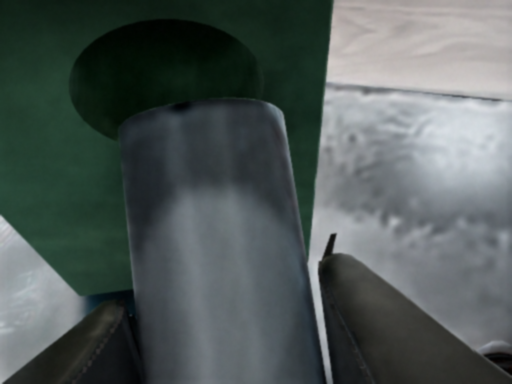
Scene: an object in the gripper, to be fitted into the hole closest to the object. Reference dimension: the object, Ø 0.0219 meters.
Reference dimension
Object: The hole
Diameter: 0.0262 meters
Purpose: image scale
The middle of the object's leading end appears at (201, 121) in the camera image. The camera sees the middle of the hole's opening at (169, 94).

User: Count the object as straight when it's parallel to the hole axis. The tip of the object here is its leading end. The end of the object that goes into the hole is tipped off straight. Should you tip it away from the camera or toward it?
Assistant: away
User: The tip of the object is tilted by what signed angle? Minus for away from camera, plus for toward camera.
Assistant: +20°
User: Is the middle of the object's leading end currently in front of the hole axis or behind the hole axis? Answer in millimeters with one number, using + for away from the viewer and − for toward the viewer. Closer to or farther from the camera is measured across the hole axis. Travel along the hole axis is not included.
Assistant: 0.1
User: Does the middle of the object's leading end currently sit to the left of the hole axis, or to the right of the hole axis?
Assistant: Right
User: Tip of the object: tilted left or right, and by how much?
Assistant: Left by 2°
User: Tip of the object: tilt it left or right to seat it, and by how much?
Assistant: Right by 2°
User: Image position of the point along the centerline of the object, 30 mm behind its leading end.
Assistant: (231, 351)
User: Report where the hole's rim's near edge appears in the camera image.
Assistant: (160, 18)
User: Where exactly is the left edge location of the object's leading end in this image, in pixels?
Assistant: (118, 130)
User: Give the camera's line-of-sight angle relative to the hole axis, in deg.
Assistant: 49°
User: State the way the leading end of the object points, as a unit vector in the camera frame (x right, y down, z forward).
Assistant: [-0.14, -0.97, 0.19]
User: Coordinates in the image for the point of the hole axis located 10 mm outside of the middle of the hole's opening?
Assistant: (173, 153)
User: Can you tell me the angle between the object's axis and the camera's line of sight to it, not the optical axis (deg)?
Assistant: 71°
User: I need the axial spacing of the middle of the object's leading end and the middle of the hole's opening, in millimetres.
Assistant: 5.0 mm
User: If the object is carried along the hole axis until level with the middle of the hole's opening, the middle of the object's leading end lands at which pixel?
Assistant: (198, 93)
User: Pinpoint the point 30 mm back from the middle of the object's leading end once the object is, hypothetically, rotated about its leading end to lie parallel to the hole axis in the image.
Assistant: (224, 344)
